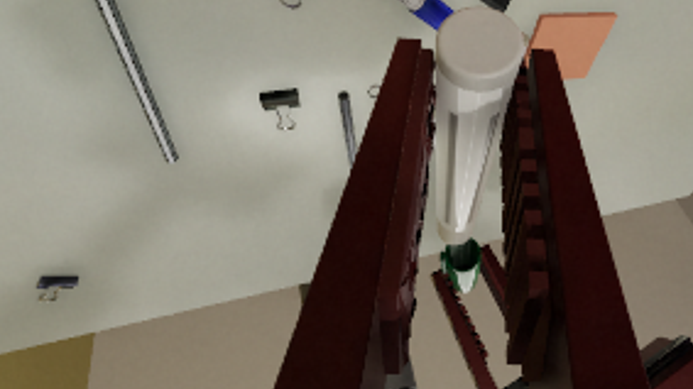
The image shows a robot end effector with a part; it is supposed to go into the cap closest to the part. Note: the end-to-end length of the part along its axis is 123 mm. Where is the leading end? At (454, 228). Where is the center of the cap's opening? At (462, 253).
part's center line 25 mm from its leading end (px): (457, 210)
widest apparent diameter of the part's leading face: 36 px
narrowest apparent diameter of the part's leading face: 35 px
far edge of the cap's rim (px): (461, 237)
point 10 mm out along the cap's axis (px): (462, 246)

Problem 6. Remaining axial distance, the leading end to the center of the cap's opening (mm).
Hard to tell from this far: roughly 22 to 44 mm. A closer look would help.
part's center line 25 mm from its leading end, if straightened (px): (452, 202)
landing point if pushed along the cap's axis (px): (457, 252)

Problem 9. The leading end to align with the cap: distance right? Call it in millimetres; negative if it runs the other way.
2

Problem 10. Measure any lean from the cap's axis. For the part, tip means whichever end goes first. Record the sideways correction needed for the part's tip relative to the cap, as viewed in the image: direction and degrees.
Right, 3°

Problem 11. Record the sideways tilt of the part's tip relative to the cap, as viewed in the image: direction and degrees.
Left, 3°

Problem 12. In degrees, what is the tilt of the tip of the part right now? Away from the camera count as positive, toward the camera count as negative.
+7°
